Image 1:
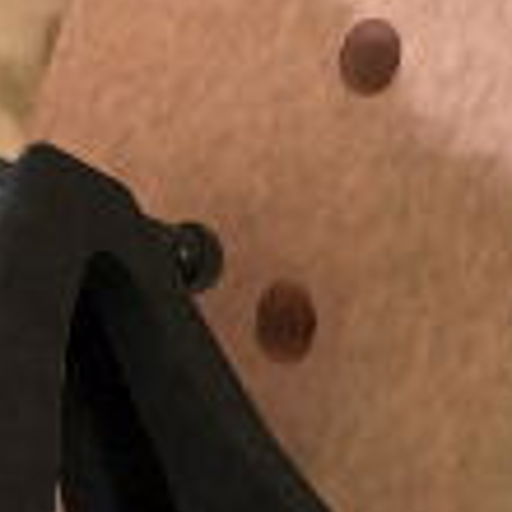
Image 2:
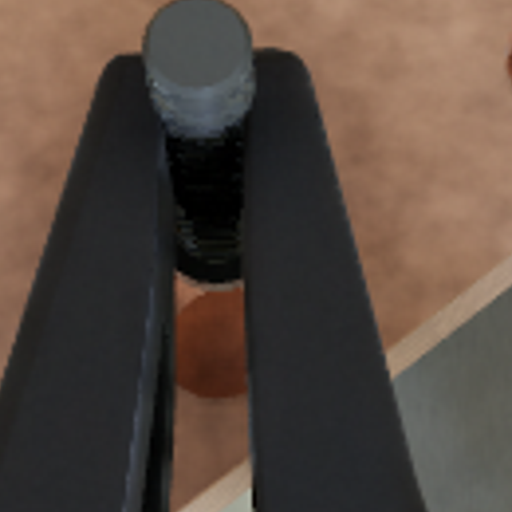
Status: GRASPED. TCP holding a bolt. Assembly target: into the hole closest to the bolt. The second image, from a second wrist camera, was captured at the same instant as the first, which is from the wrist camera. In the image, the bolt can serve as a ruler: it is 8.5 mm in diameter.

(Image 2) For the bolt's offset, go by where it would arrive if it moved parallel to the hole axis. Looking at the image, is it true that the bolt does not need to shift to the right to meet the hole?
Yes
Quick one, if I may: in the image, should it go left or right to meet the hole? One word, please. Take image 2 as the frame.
left
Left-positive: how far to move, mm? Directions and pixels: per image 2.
0.9 mm
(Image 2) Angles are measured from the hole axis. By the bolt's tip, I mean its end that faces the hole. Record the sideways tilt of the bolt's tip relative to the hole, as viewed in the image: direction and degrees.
Left, 3°
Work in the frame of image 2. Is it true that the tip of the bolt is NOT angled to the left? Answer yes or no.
no
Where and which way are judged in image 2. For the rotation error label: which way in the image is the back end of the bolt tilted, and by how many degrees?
Right, 3°
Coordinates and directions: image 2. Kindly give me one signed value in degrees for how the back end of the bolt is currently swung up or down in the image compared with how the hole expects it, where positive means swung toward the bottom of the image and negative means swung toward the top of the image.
-6°
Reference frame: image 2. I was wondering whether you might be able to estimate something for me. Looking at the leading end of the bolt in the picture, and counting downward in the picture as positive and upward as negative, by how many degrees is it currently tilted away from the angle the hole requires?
+6°
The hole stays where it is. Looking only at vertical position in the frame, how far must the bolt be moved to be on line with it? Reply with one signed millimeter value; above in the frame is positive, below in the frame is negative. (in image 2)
-5.4 mm
